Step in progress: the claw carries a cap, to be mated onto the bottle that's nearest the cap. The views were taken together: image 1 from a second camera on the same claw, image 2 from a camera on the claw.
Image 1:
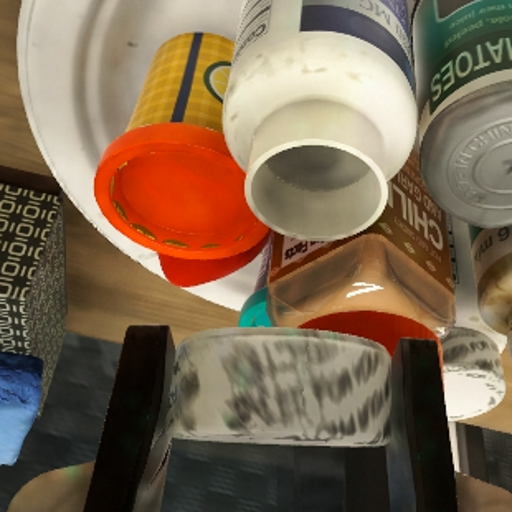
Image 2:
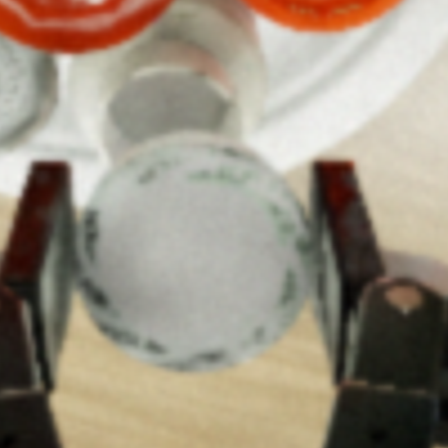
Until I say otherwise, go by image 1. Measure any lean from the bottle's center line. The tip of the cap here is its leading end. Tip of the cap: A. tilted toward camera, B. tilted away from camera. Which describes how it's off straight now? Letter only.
A
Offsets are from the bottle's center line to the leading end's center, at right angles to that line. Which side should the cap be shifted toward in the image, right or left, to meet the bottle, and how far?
Right, 4 mm
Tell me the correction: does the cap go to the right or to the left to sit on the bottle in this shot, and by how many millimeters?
To the right, 4 millimeters
